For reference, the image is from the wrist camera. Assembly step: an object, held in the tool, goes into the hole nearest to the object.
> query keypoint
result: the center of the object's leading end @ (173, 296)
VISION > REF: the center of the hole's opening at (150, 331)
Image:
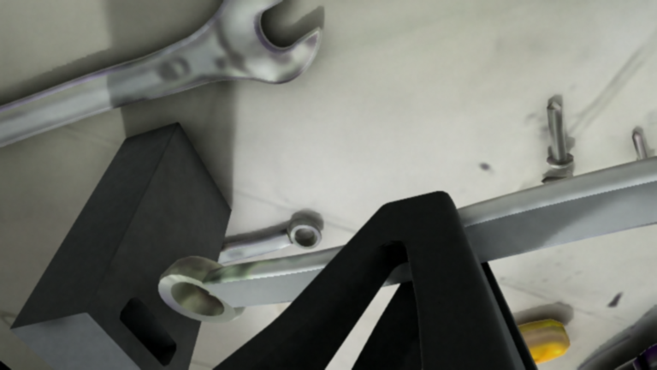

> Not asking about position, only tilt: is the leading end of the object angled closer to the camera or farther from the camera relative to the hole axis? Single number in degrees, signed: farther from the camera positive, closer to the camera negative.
16
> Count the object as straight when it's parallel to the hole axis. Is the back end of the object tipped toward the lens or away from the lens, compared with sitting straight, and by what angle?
Toward the lens, 16°
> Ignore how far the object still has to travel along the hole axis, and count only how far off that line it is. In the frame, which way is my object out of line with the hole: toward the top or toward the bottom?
top
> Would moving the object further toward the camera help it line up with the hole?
Yes
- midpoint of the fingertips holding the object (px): (433, 227)
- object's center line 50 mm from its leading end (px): (323, 262)
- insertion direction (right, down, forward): [-0.94, 0.24, 0.23]
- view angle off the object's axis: 42°
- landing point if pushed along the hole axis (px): (150, 301)
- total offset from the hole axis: 0.8 cm
